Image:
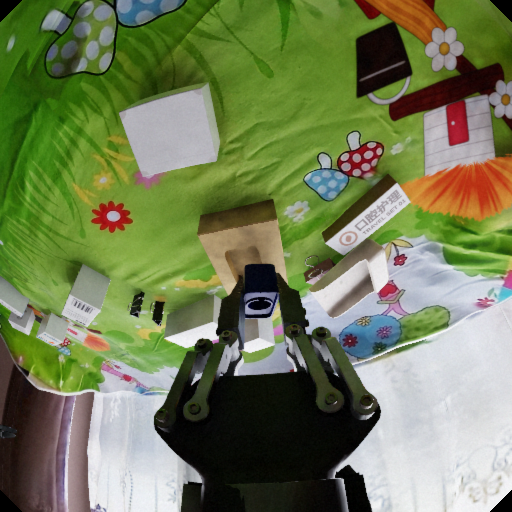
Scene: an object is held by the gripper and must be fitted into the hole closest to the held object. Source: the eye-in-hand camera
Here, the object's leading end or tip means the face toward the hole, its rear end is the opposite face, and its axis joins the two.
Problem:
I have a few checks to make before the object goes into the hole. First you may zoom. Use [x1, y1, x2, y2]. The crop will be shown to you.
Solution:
[220, 240, 330, 350]
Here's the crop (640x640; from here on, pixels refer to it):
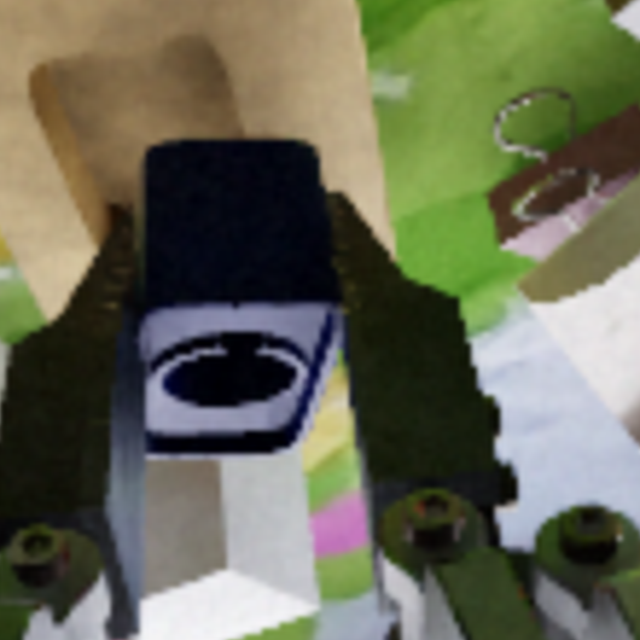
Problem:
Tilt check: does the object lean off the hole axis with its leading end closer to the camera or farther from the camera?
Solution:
Closer
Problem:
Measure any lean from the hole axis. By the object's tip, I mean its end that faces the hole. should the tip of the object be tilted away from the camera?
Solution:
yes
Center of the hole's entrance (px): (156, 166)
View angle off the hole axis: 50°
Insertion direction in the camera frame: [-0.07, -0.73, 0.68]
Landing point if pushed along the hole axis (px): (211, 160)
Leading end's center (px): (217, 226)
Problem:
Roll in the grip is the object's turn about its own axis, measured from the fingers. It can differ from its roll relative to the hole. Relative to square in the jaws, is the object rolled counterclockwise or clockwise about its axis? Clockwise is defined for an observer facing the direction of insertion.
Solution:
Clockwise
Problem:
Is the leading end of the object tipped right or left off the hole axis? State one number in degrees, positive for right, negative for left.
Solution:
0
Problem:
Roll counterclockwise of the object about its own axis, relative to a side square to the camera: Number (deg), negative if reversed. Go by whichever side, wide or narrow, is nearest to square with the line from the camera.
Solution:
-7
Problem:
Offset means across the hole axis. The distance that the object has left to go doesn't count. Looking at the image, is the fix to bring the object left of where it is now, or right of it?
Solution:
The fix is to bring it left.
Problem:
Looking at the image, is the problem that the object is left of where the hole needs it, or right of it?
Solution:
It's right of it.
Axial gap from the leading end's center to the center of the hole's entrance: 11.8 mm
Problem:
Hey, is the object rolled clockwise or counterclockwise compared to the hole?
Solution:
Clockwise
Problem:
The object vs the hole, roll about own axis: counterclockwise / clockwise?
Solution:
Clockwise
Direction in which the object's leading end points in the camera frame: [-0.06, -0.80, 0.59]
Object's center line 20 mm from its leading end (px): (227, 357)
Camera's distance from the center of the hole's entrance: 19.8 cm
